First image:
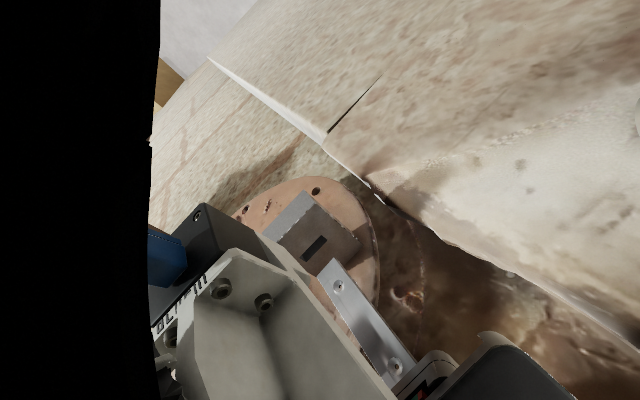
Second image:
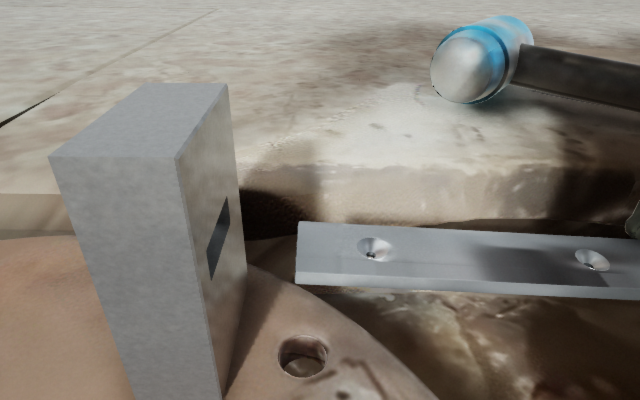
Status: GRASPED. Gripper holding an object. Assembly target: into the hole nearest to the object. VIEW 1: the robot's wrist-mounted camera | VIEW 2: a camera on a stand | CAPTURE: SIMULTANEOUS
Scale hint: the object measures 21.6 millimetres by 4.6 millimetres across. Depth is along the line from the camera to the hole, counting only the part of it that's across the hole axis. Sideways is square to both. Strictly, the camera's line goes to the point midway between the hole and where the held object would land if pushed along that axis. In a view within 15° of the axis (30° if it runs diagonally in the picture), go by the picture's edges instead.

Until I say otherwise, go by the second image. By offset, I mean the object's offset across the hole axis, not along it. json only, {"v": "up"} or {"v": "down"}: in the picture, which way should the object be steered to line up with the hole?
{"v": "up"}

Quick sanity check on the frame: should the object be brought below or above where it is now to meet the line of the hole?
Above

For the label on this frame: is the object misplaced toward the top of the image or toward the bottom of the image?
Bottom

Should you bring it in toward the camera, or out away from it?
In toward the camera

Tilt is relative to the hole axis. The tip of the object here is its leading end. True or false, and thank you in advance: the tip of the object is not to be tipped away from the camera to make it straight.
False

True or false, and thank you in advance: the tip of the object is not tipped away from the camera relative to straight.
True

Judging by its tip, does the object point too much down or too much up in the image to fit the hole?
up

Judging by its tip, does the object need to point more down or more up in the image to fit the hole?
down

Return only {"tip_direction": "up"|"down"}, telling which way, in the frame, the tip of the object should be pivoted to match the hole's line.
{"tip_direction": "down"}
